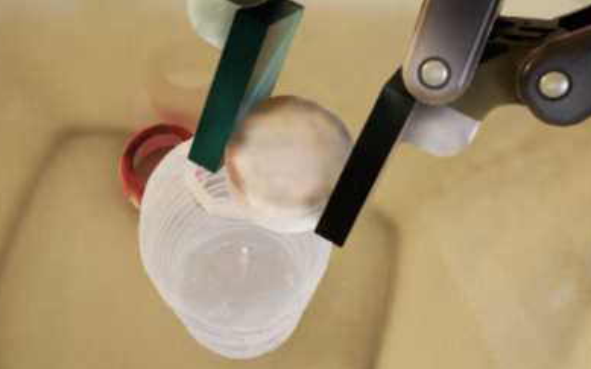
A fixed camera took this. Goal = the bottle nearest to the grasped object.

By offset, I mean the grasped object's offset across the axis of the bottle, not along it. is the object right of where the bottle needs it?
yes
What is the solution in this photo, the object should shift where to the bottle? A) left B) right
A
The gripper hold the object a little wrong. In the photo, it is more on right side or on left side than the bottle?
Right side
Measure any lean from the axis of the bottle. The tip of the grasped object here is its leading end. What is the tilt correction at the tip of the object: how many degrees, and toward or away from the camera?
4° away from the camera
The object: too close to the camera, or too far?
Too close
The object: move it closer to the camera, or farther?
Farther
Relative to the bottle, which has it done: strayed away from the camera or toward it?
toward
